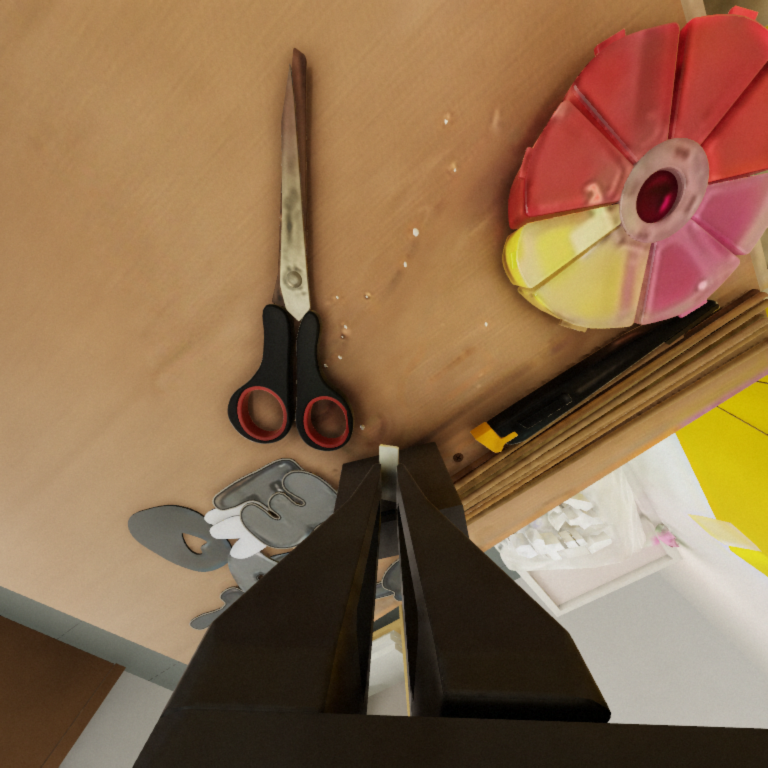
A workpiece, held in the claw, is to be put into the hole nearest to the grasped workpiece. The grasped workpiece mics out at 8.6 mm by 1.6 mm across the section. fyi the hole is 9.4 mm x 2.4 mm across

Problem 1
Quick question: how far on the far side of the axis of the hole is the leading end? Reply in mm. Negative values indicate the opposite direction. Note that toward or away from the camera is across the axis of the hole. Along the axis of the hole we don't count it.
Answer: 3.8
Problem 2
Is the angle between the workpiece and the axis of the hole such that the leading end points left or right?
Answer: Left
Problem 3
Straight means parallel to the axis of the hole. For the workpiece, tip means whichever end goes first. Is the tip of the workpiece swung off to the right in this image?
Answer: No.
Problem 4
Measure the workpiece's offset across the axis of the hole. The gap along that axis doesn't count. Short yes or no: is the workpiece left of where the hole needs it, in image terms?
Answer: No
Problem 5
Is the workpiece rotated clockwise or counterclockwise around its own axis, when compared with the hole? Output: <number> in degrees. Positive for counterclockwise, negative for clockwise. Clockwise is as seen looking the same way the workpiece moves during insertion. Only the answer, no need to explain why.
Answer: -20
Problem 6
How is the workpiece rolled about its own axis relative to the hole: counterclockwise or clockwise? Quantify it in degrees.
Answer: 20° clockwise
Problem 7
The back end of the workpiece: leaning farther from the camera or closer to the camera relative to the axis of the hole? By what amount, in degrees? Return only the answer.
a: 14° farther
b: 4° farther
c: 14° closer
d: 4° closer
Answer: d
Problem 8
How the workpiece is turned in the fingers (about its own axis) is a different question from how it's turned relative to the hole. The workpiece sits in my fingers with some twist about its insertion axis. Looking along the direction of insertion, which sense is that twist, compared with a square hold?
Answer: Clockwise
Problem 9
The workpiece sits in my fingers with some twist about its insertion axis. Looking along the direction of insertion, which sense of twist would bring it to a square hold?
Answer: Counterclockwise
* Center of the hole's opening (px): (385, 513)
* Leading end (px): (389, 499)
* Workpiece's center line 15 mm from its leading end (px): (388, 474)
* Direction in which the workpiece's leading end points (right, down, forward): [0.02, 0.93, 0.35]
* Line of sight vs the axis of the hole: 43°
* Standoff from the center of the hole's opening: 2.6 mm
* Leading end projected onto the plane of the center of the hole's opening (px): (390, 503)
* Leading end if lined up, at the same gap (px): (383, 509)
